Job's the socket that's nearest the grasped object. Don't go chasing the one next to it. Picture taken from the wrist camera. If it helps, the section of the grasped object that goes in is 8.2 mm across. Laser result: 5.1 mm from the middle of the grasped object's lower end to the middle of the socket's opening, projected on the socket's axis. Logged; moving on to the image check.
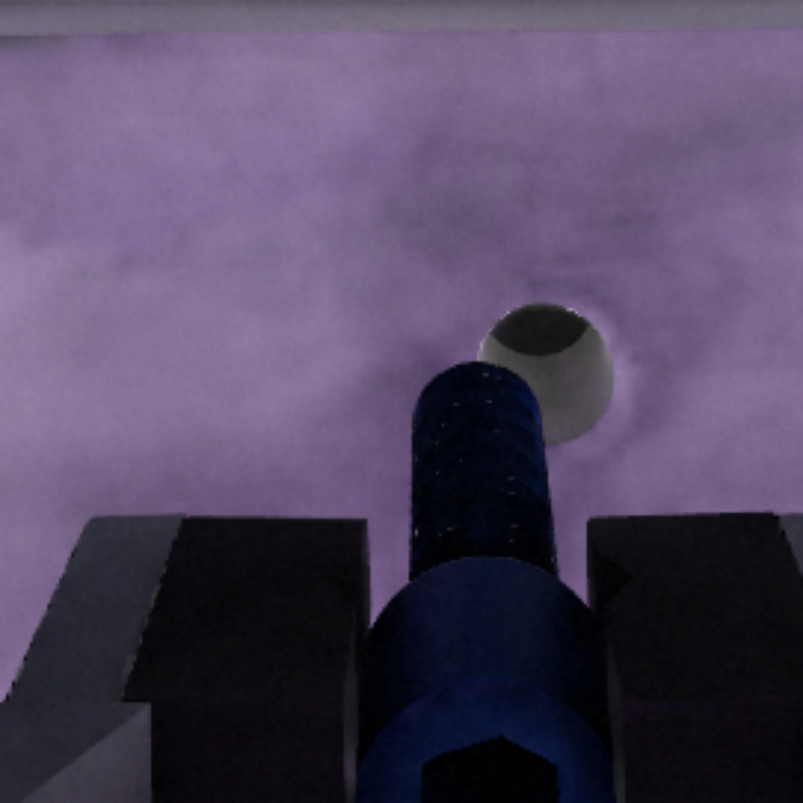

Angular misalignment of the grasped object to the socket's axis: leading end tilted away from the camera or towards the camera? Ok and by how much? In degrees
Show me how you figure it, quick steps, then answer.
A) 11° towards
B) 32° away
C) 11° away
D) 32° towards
If it were straight, the grasped object would be seen about 24° from end-on
It's seen about 35° from end-on
Its tail end leans 35 - 24 = 11° away from the camera, so its leading end points towards the camera
Final answer: A
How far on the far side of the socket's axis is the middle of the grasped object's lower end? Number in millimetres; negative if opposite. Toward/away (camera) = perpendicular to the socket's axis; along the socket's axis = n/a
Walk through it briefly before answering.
Leading end at (476, 415), socket at (545, 374)
Gap along the axis ≈ 5.1 mm
Pushed straight in, it lands at (476, 380)
Its miss has a component of 3.4 px away from the camera
Scale that way ≈ 15.4 px/mm
Offset = 3.4 / 15.4 = 0.2 mm
Final answer: 0.2
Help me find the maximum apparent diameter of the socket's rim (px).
139
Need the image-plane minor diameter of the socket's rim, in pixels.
132
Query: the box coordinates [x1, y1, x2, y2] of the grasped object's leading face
[411, 354, 541, 476]
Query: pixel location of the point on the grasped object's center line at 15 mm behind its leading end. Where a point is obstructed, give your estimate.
(481, 597)
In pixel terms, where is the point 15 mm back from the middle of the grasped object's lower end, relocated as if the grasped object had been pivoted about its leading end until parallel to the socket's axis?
(477, 548)
